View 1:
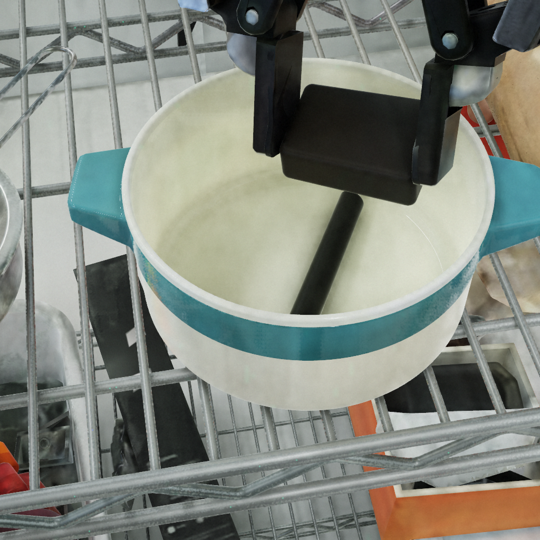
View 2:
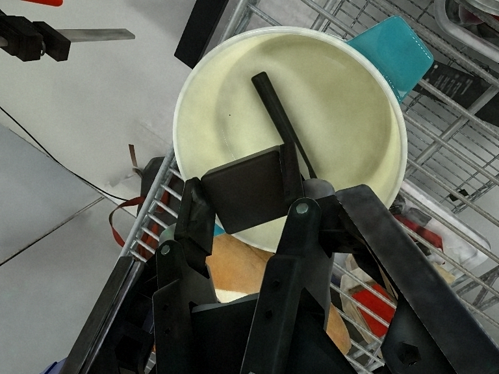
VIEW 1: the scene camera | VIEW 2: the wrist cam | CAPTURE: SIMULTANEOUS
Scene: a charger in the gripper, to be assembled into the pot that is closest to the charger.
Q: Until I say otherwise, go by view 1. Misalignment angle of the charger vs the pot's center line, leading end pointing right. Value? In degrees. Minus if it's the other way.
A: 5
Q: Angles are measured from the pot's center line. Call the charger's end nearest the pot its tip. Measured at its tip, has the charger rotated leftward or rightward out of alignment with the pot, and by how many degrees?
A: Rightward, 5°
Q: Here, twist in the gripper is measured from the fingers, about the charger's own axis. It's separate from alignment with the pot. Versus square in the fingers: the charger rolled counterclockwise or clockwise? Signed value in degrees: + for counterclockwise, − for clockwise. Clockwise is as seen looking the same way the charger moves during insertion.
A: 1
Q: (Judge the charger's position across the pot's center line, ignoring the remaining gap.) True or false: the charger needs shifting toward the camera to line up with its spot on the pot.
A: True
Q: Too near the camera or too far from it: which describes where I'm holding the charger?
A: Too far from it.
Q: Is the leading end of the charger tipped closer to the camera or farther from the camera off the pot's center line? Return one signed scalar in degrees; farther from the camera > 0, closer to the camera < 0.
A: 1
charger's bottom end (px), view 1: (360, 157)
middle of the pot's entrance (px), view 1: (308, 173)
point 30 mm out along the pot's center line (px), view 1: (310, 103)
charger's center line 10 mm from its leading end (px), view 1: (359, 135)
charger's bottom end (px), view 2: (256, 185)
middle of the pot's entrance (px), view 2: (276, 158)
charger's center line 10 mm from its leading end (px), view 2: (251, 192)
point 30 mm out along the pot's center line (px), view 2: (259, 183)
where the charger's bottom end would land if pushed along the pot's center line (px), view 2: (259, 181)
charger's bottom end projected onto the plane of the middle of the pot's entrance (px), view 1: (359, 167)
